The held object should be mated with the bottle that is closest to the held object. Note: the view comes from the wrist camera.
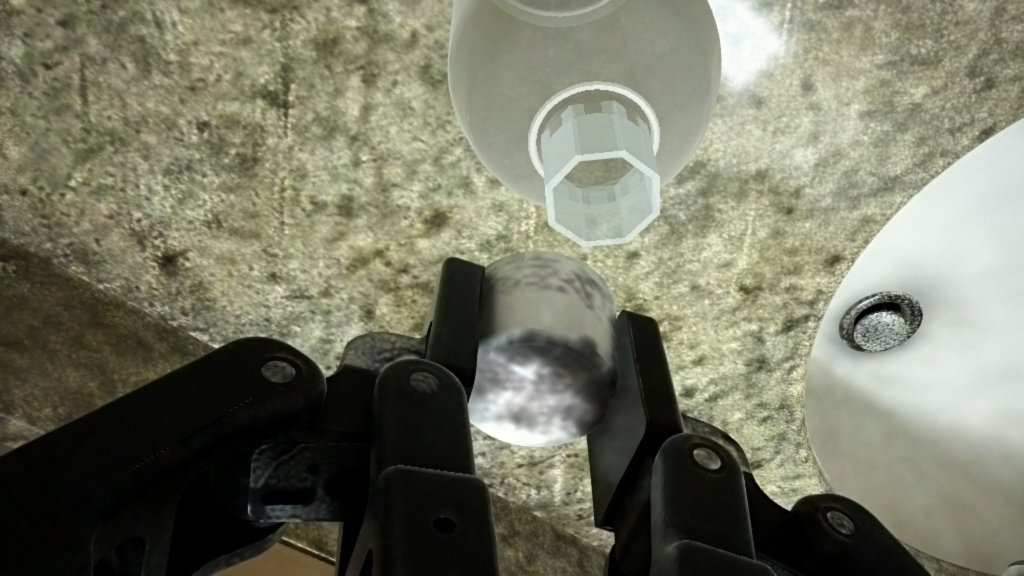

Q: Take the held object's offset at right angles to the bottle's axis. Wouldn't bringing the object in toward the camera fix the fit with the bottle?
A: Yes
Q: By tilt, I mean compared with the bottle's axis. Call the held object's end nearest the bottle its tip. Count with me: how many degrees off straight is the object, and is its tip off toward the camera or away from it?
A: 2.5 degrees, away from the camera.
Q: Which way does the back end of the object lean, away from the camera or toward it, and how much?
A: Toward the camera, 2.5 degrees.
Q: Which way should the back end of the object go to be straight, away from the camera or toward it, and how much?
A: Away from the camera, 2.5 degrees.
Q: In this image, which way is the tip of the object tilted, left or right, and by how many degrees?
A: Right, 4.4 degrees
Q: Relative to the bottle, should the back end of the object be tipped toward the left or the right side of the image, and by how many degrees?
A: Toward the right side, 4.4 degrees
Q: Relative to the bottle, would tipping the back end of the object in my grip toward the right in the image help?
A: Yes
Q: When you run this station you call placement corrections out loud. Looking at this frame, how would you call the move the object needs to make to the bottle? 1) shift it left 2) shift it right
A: 2
